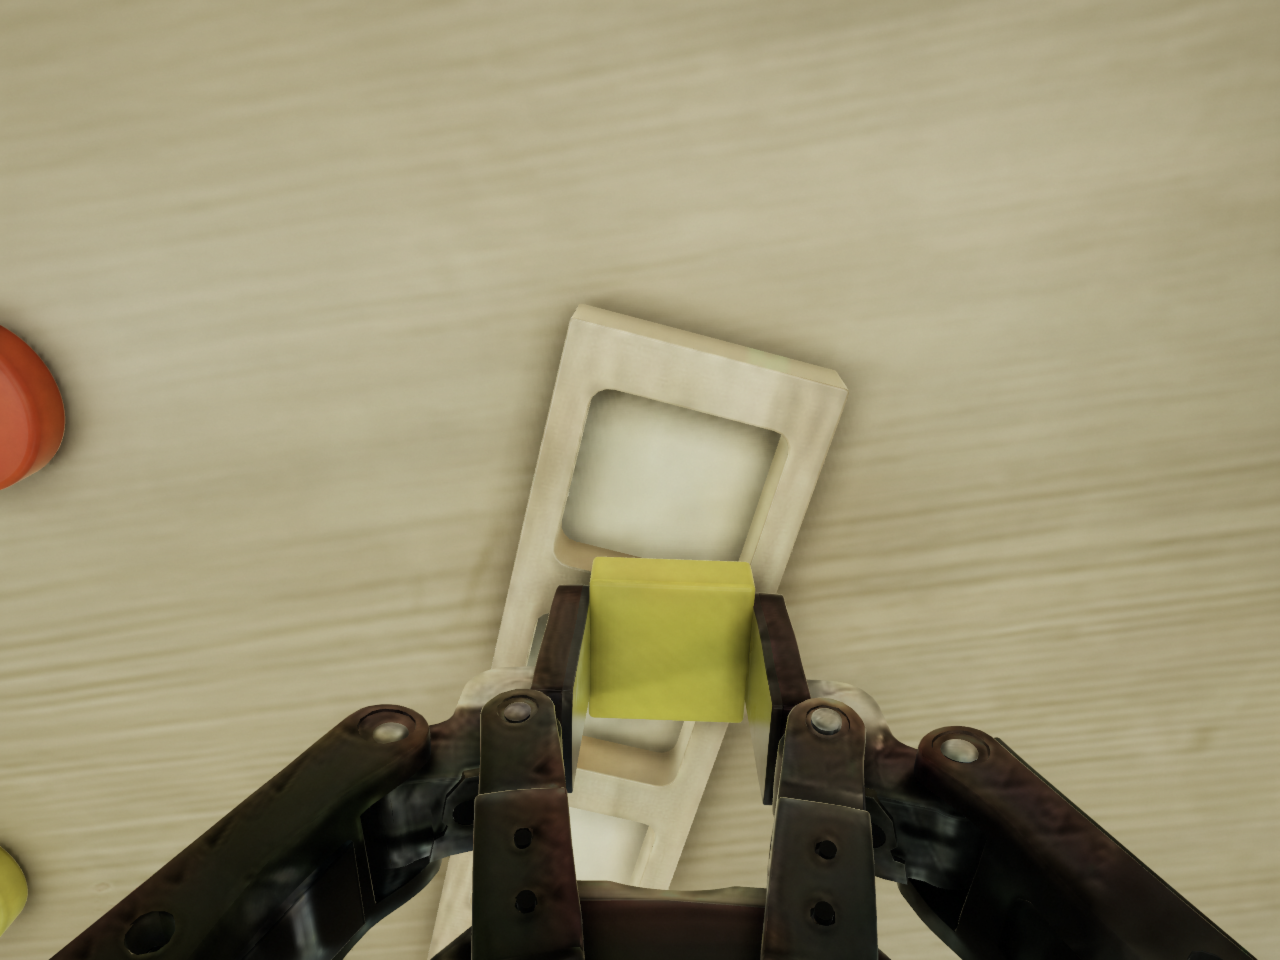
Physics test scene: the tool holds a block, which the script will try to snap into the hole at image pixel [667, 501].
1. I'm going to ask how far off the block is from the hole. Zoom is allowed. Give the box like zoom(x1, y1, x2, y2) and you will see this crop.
zoom(440, 350, 1030, 940)
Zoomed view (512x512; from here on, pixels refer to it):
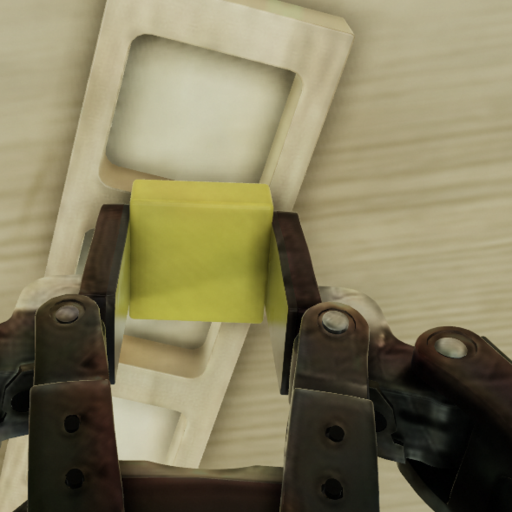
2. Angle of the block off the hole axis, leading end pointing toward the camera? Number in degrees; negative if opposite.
0
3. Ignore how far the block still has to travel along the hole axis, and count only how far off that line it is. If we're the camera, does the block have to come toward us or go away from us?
toward us
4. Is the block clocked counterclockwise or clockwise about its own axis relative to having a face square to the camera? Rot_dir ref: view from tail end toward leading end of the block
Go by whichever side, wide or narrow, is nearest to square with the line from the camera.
Clockwise
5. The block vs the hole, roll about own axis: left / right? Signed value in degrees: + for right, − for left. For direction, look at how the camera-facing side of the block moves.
-13
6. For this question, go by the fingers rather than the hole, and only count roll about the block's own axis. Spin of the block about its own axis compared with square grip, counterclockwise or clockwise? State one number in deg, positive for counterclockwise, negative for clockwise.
-1
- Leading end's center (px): (198, 239)
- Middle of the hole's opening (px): (197, 131)
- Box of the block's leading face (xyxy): [131, 177, 269, 297]
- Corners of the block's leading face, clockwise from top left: (133, 177), (269, 182), (259, 297), (131, 292)
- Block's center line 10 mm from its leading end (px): (198, 262)
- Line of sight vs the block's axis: 32°
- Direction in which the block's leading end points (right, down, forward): [0.02, -0.38, 0.92]
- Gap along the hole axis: 3 mm
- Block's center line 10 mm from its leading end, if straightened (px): (198, 263)
